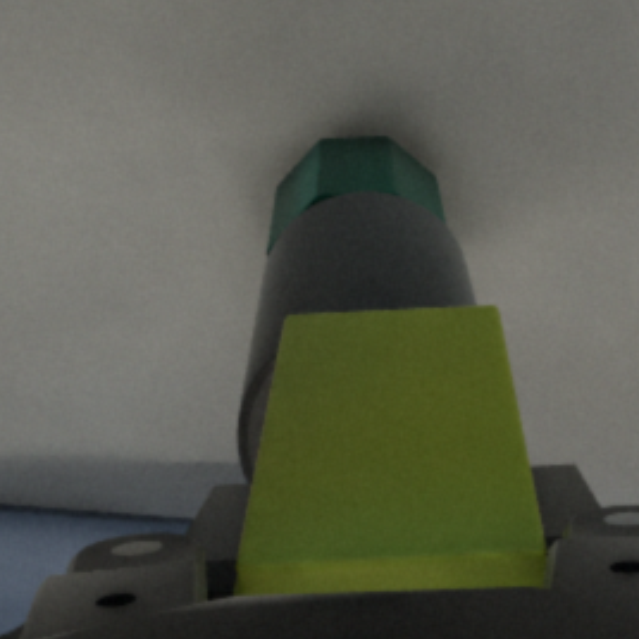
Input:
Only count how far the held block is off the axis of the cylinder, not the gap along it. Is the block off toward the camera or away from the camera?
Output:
toward the camera
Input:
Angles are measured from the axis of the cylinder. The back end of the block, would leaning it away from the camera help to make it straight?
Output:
Yes
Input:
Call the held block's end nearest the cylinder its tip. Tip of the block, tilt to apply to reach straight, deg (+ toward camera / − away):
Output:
2°
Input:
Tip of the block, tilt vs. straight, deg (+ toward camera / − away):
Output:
-2°
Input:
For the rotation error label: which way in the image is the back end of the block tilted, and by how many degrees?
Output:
Left, 2°
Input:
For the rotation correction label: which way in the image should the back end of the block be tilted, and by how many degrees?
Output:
Right, 2°
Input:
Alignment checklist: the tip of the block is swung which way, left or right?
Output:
right
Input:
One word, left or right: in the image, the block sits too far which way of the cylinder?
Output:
right
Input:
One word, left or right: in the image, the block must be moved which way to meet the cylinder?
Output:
left
